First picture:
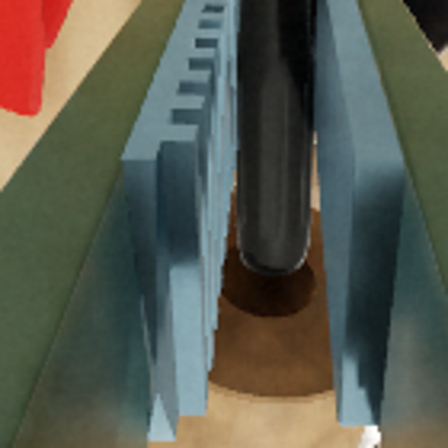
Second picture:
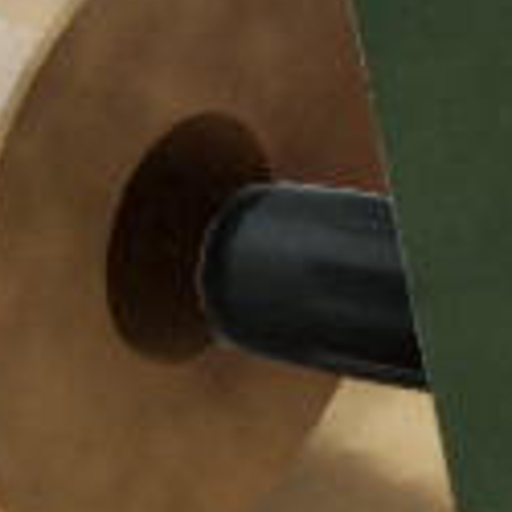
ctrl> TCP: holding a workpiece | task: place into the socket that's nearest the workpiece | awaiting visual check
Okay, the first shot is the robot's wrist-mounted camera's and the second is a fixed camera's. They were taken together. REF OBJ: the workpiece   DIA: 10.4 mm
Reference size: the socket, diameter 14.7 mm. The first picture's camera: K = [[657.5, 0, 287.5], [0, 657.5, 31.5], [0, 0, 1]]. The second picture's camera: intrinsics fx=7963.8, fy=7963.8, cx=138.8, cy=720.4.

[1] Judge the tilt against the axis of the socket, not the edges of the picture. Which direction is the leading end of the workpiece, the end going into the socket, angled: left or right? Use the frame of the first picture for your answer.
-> right

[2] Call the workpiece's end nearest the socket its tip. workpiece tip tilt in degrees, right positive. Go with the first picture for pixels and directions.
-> 10
